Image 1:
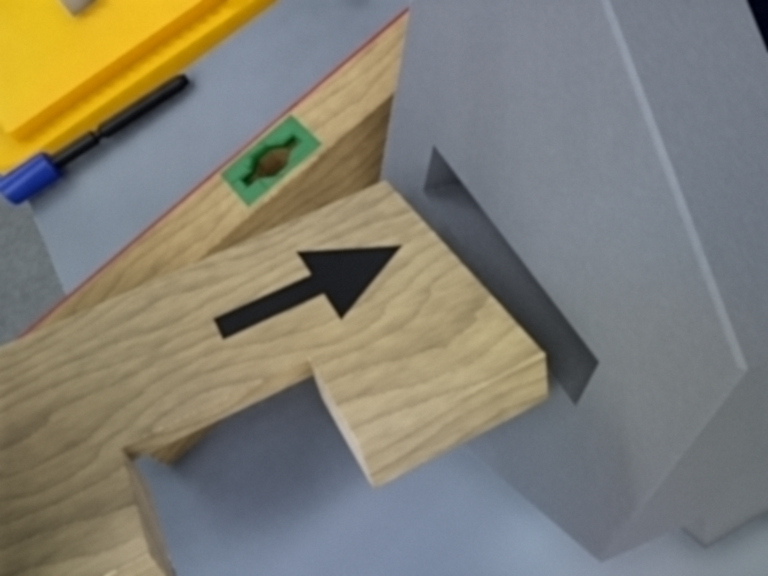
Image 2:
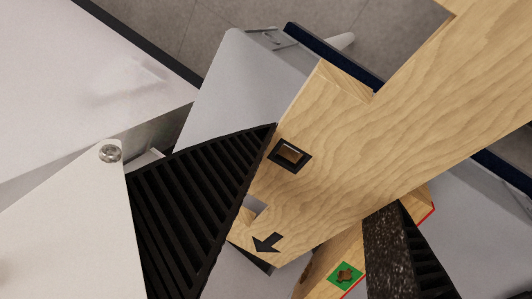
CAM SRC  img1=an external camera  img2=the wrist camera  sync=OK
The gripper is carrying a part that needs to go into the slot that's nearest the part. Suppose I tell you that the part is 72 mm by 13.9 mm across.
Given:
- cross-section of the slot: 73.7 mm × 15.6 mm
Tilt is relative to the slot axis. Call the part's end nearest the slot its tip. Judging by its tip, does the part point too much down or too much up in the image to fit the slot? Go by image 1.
up
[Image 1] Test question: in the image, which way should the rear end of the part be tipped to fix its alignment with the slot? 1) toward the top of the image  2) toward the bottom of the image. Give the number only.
1
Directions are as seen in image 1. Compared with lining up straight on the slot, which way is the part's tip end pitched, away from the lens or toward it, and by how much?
Toward the lens, 10°
